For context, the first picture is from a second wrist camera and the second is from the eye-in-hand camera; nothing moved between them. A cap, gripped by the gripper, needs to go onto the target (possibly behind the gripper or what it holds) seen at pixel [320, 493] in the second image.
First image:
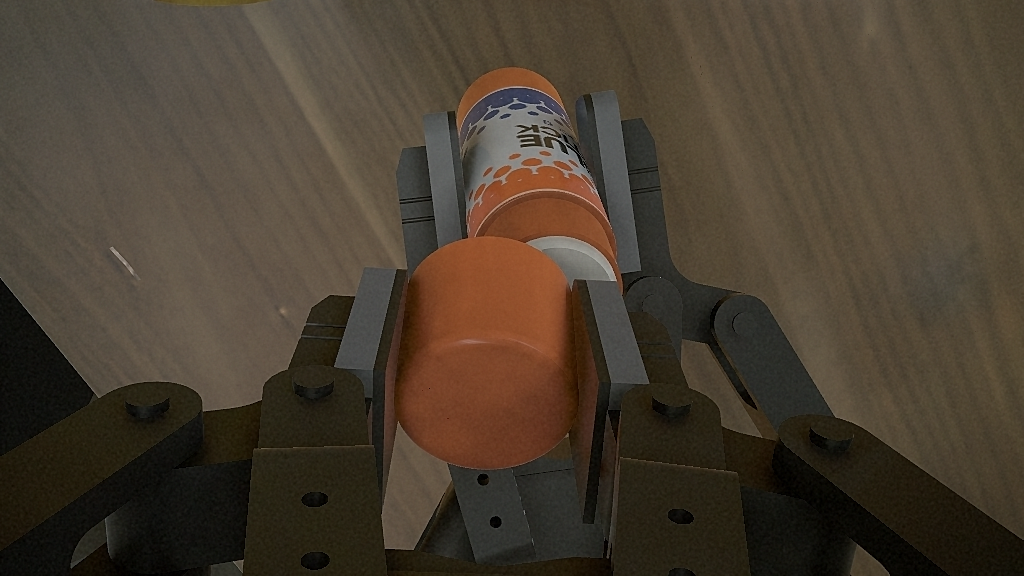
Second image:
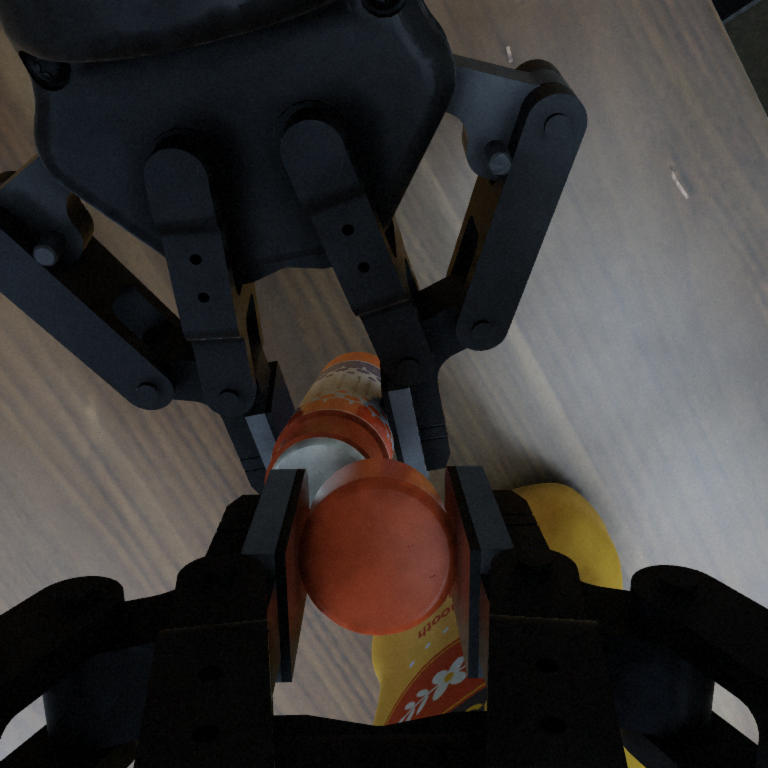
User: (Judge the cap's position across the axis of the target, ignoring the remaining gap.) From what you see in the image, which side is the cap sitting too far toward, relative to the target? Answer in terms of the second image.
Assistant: The right
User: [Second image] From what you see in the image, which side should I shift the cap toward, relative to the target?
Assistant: The left
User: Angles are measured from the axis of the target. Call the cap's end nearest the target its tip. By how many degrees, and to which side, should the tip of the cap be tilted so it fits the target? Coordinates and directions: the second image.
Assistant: 2° to the right
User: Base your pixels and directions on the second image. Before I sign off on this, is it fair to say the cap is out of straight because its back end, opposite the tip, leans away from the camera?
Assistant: No
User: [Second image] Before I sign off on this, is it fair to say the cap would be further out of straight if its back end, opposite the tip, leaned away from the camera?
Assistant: No
